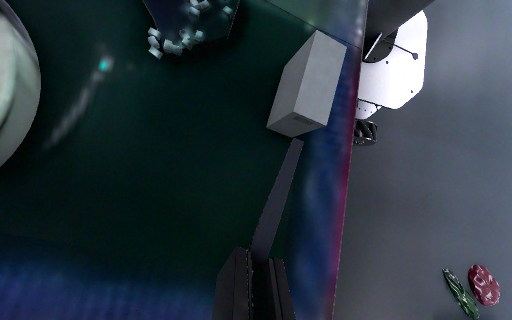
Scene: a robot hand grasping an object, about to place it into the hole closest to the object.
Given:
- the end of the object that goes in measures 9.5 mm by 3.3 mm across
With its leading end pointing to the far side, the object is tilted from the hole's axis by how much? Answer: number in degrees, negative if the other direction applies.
-1
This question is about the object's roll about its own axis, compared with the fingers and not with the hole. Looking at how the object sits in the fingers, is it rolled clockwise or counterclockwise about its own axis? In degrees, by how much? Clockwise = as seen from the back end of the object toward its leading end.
Unclear from this view: somewhere between 5 degrees counterclockwise and 36 degrees counterclockwise. A closer look or another angle would help.
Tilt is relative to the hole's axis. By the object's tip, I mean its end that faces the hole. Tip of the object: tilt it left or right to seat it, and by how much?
Left by 4°
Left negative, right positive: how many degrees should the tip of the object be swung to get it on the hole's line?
-4°
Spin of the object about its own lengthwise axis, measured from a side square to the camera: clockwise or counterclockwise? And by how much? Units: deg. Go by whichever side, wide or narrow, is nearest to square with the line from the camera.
Unclear from this view: probably between 32 degrees clockwise and 1 degree clockwise. A closer look or another angle would help.
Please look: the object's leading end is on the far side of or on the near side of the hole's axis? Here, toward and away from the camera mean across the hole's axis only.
far side
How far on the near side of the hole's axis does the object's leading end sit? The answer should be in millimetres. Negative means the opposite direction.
-3.4
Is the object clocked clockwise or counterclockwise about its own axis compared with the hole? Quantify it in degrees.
Can't tell exactly from this view: probably between 13 degrees clockwise and 18 degrees counterclockwise. I'd look again from closer, or from another side.
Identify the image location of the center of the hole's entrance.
(303, 120)
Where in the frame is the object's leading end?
(298, 139)
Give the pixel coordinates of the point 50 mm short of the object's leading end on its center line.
(270, 215)
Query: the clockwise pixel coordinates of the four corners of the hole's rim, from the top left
(292, 118), (297, 115), (314, 123), (309, 125)
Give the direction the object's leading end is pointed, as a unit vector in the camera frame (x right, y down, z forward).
[0.36, -0.93, 0.11]
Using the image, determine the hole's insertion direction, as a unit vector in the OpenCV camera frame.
[0.29, -0.95, 0.14]
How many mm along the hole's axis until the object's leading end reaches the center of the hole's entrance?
11.7 mm
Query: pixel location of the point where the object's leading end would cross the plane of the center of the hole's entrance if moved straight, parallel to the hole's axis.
(303, 122)
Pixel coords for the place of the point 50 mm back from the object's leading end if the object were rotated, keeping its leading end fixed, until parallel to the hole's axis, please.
(276, 217)
